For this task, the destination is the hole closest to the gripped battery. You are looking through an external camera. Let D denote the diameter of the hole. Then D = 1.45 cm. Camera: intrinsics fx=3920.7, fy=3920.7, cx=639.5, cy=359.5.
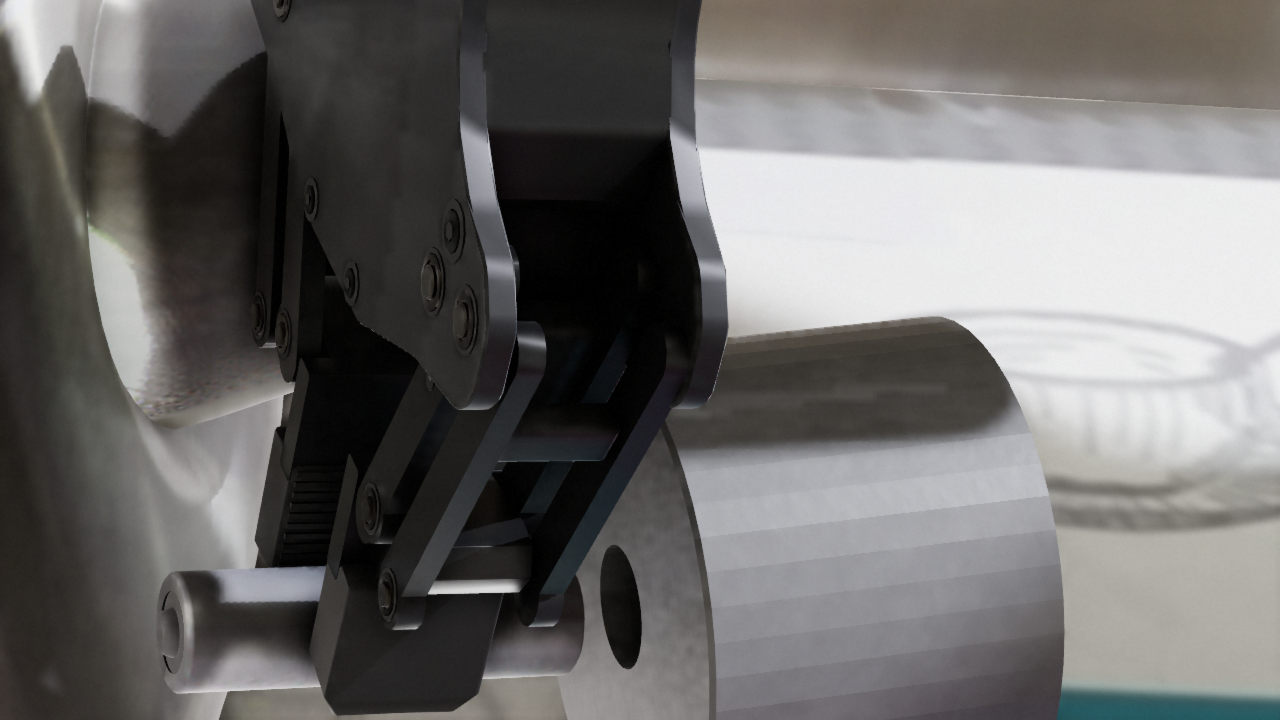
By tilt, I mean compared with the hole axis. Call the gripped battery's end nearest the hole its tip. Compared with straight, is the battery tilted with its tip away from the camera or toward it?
It's tilted with its tip away from the camera.

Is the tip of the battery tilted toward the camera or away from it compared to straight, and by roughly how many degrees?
Away from the camera, 5°

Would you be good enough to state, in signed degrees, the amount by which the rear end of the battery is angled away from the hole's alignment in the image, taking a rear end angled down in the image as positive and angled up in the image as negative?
-4°

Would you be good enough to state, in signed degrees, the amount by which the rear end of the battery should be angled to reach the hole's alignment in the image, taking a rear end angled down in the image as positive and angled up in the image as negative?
+4°
